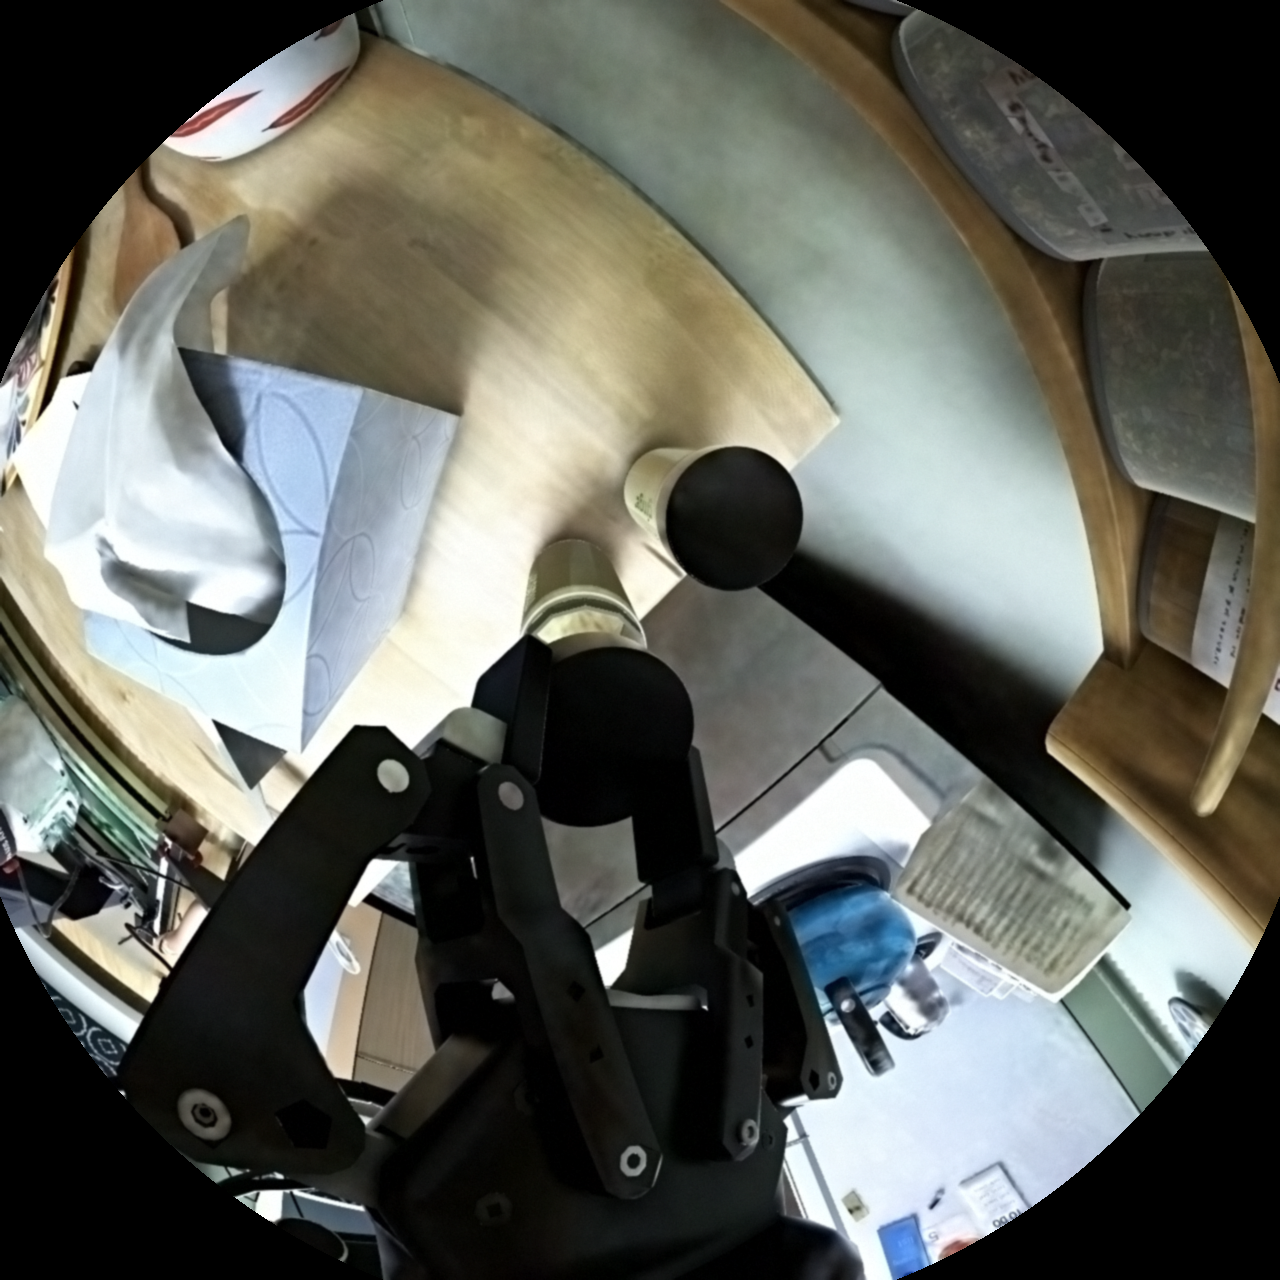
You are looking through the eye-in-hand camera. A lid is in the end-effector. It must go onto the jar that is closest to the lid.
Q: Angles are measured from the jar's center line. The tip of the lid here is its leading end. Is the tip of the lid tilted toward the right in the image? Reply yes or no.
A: no
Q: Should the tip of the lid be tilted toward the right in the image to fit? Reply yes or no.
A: yes
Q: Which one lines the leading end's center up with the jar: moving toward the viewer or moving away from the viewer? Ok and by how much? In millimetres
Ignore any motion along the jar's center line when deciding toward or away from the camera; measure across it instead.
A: 2.4 mm away
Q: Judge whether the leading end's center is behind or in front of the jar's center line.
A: in front
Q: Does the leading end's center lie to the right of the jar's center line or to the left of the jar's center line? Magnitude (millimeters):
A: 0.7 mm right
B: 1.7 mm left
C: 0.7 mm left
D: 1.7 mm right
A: B
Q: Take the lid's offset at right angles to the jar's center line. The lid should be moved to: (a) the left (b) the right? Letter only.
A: b
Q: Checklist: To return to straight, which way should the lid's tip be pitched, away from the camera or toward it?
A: The tip should be pitched 5° toward the camera.
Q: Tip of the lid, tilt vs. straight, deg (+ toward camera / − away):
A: -5°
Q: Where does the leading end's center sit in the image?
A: [588, 723]
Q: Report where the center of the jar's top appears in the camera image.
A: [585, 668]
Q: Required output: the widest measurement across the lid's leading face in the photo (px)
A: 186
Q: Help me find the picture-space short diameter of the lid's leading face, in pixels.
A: 162
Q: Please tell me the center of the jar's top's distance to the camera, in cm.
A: 16.1 cm
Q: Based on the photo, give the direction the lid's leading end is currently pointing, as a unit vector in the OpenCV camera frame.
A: [-0.41, -0.26, 0.88]
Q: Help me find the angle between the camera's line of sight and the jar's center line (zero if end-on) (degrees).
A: 26
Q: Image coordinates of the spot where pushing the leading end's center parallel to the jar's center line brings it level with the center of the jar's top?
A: [579, 662]
